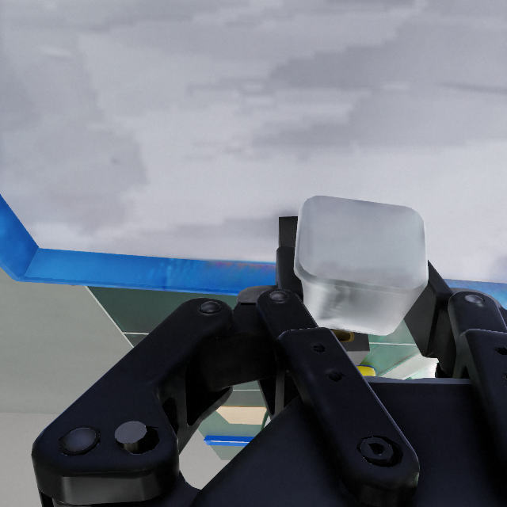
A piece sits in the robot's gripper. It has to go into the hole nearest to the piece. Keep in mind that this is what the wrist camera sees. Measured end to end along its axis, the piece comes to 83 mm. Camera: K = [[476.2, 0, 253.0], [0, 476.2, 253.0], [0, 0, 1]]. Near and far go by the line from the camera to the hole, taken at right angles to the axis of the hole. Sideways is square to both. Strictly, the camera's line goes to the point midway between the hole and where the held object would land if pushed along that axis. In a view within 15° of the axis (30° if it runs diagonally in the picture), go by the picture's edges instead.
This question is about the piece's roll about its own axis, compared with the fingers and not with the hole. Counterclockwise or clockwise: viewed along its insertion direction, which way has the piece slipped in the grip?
It has slipped clockwise in the grip.
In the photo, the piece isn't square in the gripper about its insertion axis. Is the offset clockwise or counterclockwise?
Clockwise
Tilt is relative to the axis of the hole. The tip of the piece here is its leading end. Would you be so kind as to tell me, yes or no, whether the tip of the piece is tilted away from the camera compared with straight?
No
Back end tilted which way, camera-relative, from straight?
Away from the camera.
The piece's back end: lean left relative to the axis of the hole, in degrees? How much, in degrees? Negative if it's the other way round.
-1.2
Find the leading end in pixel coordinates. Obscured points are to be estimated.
(326, 327)
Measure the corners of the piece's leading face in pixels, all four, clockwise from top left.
(302, 321), (351, 326), (351, 334), (302, 329)
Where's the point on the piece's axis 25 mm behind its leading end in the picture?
(335, 308)
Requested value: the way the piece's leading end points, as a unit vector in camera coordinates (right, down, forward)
[0.00, 0.45, 0.89]
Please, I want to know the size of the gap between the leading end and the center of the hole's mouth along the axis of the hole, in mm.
15
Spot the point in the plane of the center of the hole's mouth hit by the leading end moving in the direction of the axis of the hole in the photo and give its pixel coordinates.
(323, 336)
